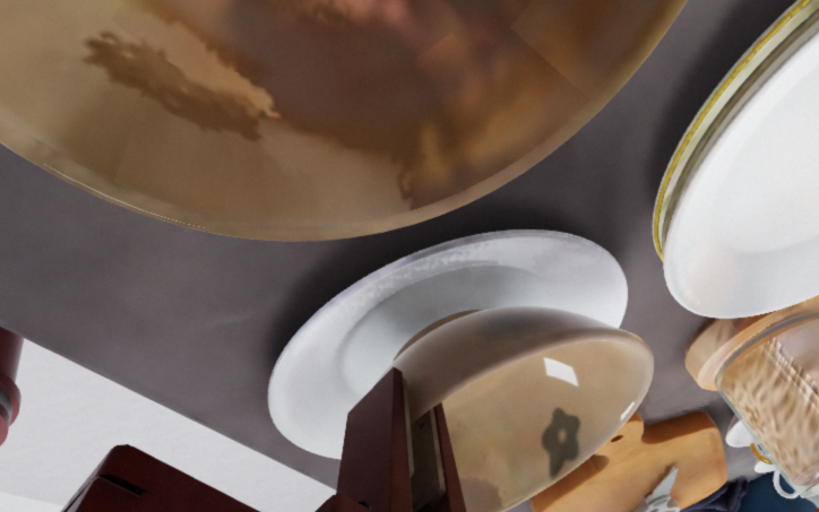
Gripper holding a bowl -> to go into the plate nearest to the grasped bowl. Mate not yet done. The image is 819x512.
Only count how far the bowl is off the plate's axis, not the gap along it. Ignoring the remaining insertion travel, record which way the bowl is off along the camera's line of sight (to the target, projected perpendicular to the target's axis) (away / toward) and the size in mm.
Toward, 24.5 mm

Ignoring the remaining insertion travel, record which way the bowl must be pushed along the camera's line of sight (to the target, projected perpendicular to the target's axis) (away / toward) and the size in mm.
Away, 24.5 mm

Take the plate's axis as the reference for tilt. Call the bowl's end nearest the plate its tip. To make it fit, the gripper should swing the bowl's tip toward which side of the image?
Right
